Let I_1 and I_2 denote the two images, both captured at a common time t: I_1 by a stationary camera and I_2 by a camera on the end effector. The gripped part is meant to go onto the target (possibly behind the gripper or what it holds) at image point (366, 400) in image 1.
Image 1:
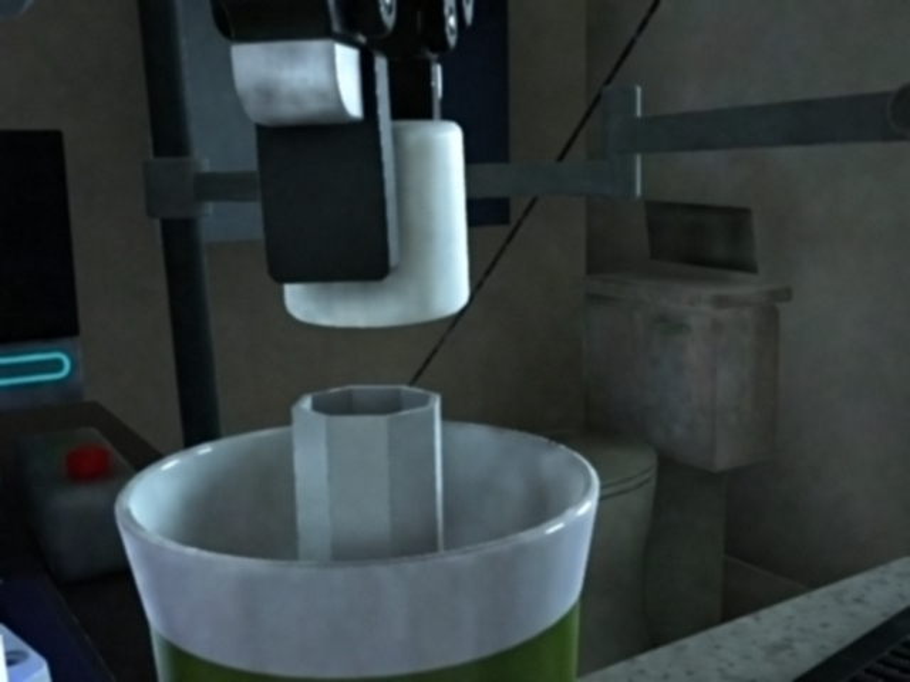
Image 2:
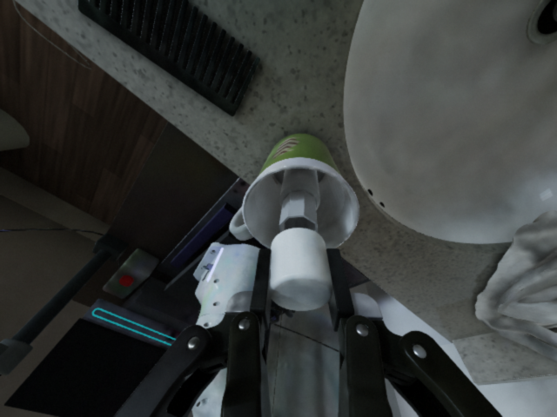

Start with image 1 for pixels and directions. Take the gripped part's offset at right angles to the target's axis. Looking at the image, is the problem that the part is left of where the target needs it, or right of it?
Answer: It's right of it.

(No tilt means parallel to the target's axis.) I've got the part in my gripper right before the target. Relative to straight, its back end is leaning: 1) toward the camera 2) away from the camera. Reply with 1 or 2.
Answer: 1
